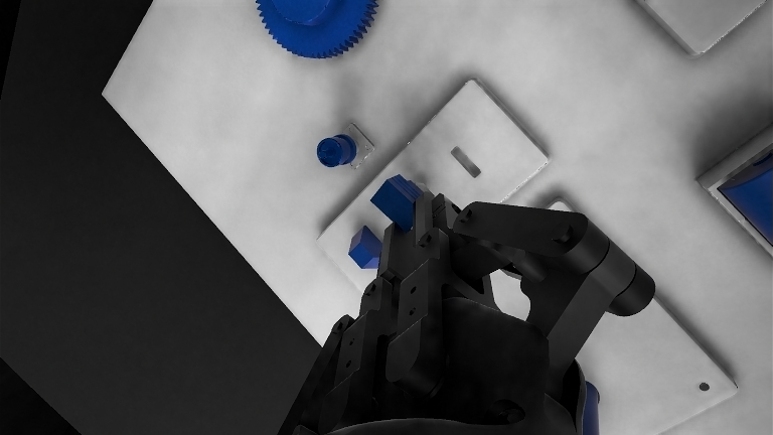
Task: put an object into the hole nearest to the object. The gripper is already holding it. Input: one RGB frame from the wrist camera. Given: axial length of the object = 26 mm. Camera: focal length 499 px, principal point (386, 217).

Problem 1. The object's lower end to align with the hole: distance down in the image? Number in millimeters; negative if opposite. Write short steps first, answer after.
Leading end at (415, 195), hole at (423, 198)
Gap along the axis ≈ 8.3 mm
Pushed straight in, it lands at (420, 192)
Its miss has a component of 6.5 px up in the image
Scale that way ≈ 2.04 px/mm
Offset = 6.5 / 2.04 = 3.2 mm
=> 3.2
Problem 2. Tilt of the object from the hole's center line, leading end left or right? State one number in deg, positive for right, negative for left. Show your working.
Leading end at (415, 195)
20 mm back along its center line: (400, 204)
If it were straight, that would be at (400, 204)
The difference has a component of 0.0 px left
At about 2.21 px/mm, that's 0.0 / 2.21 = 0.0 mm
Its back end leans asin(0.0 / 20) = 0° that way
=> 0
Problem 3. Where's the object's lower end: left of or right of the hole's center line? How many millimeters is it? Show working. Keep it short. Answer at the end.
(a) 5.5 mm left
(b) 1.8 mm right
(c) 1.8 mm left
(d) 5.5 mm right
Leading end at (415, 195), hole at (423, 198)
Gap along the axis ≈ 8.3 mm
Pushed straight in, it lands at (420, 192)
Its miss has a component of 3.6 px left
Scale that way ≈ 2.0 px/mm
Offset = 3.6 / 2.0 = 1.8 mm
=> c
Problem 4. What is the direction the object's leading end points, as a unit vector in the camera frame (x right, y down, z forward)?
[0.36, -0.22, 0.91]
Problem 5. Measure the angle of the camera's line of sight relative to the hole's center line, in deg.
21
